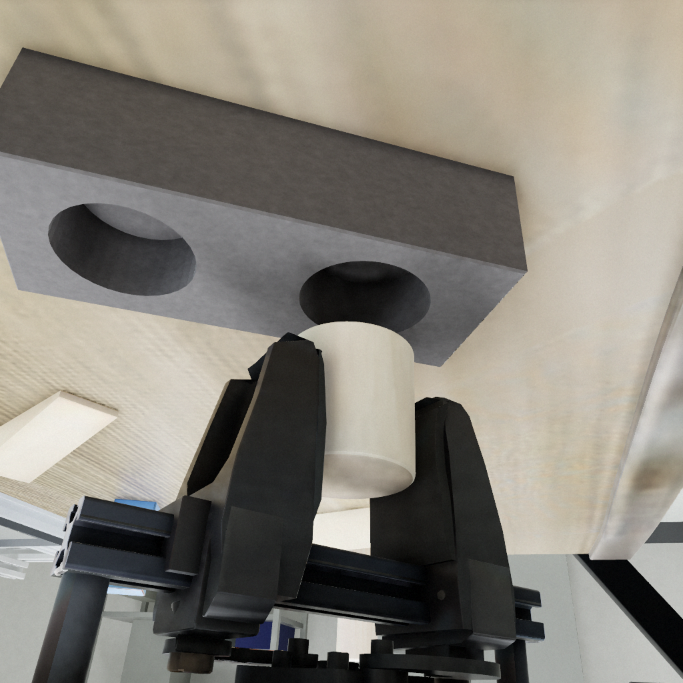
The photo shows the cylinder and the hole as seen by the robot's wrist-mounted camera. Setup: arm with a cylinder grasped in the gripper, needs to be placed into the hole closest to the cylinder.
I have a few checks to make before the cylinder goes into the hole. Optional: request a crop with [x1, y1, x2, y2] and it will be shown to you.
[190, 200, 530, 540]
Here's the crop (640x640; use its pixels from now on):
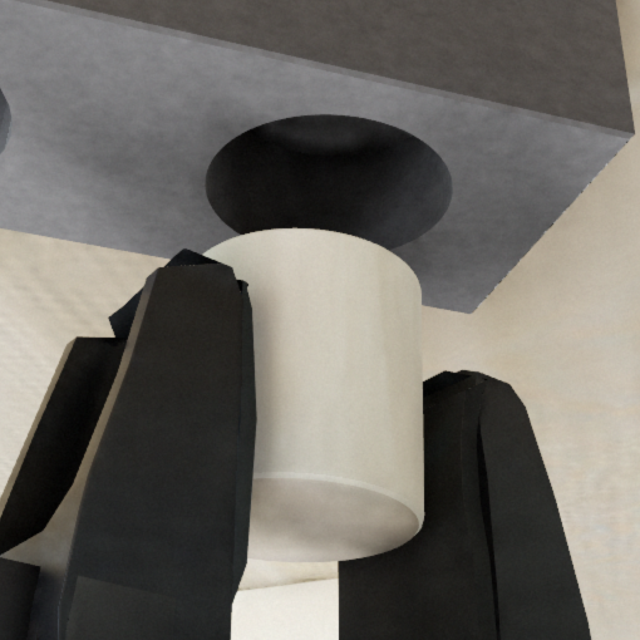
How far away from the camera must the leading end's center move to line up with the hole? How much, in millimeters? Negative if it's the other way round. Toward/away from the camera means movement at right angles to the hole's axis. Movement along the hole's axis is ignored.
-1.5
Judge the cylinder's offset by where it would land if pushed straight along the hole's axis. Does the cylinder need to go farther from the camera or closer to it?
Closer to the camera, by 1.5 mm.
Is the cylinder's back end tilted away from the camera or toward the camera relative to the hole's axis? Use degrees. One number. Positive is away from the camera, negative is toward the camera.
-0.5
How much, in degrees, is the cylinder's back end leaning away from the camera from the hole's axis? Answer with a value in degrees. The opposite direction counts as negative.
-0.5
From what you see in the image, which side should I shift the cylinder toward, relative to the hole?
The right
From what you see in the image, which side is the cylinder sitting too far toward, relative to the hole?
The left
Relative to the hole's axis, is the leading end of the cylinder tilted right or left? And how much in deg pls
right, 0.3 deg
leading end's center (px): (303, 291)
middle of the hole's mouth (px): (328, 193)
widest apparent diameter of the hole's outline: 247 px
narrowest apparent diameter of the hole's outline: 142 px
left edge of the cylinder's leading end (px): (186, 286)
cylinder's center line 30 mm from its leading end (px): (291, 525)
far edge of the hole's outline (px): (324, 257)
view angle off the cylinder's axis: 59.7 deg
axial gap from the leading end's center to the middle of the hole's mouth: 14.0 mm
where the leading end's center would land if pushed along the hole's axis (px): (307, 198)
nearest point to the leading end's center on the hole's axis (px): (325, 286)
